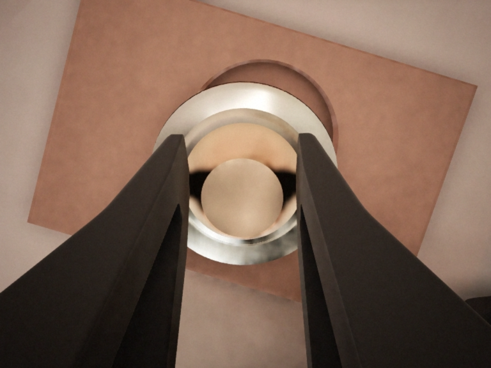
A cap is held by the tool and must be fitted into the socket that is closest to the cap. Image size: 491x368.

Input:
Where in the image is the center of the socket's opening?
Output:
(260, 138)

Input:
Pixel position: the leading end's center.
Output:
(243, 175)

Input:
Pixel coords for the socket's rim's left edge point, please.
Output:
(183, 138)

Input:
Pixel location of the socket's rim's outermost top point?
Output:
(261, 59)

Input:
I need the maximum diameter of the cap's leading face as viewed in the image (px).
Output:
186 px

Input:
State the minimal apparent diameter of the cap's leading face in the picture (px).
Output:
179 px

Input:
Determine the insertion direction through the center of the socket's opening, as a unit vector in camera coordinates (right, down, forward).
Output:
[0.02, -0.15, 0.99]

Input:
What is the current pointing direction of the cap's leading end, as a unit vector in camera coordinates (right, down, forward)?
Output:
[0.02, -0.26, 0.97]

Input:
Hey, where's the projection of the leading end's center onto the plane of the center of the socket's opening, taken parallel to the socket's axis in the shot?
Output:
(246, 161)

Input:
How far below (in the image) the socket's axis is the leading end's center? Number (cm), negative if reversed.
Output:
0.69

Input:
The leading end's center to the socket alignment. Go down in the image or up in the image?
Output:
up

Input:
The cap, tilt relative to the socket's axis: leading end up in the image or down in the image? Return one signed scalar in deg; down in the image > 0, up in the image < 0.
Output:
-6

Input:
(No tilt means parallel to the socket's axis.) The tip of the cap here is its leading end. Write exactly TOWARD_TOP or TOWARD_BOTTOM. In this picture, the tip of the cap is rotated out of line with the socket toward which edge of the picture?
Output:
TOWARD_TOP
